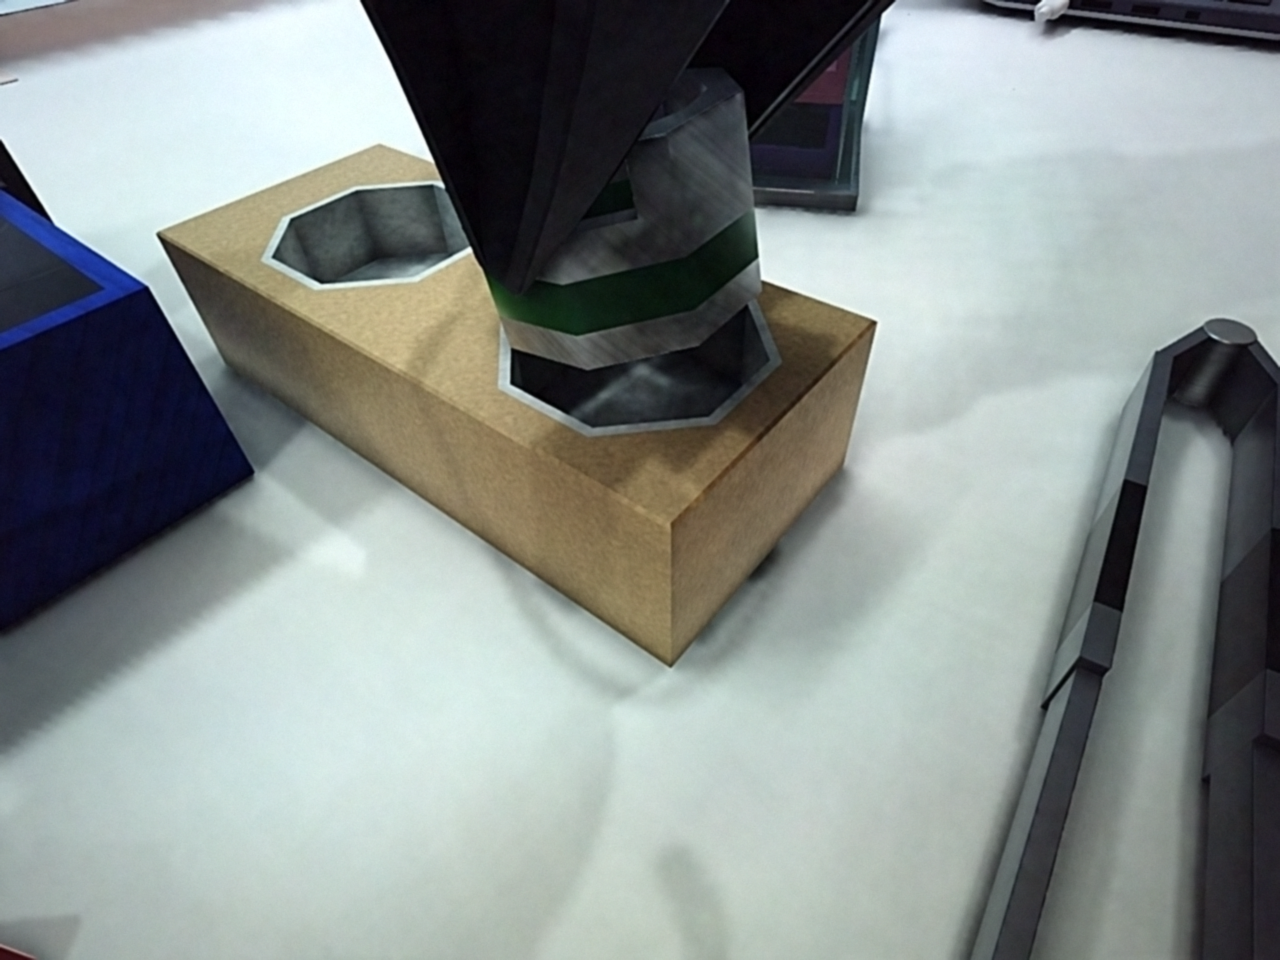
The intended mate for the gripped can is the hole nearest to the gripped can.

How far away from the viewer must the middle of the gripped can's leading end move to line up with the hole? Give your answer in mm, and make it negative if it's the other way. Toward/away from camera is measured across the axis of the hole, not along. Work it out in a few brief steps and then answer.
Lower end at x=630, y=297, hole at x=635, y=341
Gap along the axis ≈ 7.1 mm
Pushed straight in, it lands at x=632, y=332
Its miss has a component of 8.4 px away from the viewer
Scale that way ≈ 3.28 px/mm
Offset = 8.4 / 3.28 = 2.6 mm
=> -2.6

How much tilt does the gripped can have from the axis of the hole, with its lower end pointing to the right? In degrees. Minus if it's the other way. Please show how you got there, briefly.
Lower end at x=630, y=297
10 mm back along its center line: x=618, y=241
If it were straight, that would be at x=628, y=243
The difference has a component of 9.8 px to the left
At about 6.22 px/mm, that's 9.8 / 6.22 = 1.6 mm
Its top leans asin(1.6 / 10) = 9° that way, so its lower end points to the right
=> 9

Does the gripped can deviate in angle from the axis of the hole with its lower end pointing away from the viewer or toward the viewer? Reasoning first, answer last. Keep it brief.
Lower end at x=630, y=297
10 mm back along its center line: x=618, y=241
If it were straight, that would be at x=628, y=243
The difference has a component of 2.9 px away from the viewer
At about 3.02 px/mm, that's 2.9 / 3.02 = 1.0 mm
Its top leans asin(1.0 / 10) = 6° that way, so its lower end points toward the viewer
=> toward

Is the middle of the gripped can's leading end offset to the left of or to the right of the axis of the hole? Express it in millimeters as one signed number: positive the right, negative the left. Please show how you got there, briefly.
Lower end at x=630, y=297, hole at x=635, y=341
Gap along the axis ≈ 7.1 mm
Pushed straight in, it lands at x=632, y=332
Its miss has a component of 3.1 px to the left
Scale that way ≈ 5.69 px/mm
Offset = 3.1 / 5.69 = 0.5 mm
=> -0.5
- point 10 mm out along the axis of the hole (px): x=633, y=290
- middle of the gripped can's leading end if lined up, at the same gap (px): x=634, y=305
